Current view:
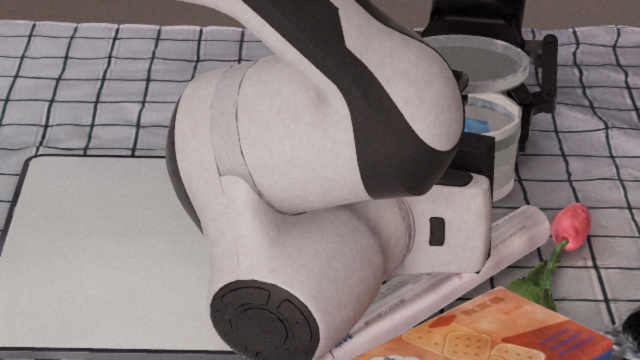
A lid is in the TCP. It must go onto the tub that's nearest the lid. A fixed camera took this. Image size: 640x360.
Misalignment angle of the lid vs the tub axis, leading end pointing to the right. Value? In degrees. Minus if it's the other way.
0

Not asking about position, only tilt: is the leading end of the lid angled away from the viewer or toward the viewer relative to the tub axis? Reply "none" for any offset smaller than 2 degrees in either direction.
none
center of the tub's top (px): [457, 110]
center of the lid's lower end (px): [460, 70]
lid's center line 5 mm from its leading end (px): [460, 64]
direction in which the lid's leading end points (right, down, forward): [-0.01, 0.91, 0.42]
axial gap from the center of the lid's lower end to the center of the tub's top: 3.39 cm
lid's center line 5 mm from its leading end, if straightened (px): [460, 64]
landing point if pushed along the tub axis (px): [458, 111]
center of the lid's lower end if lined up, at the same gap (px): [460, 69]
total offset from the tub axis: 0.14 cm
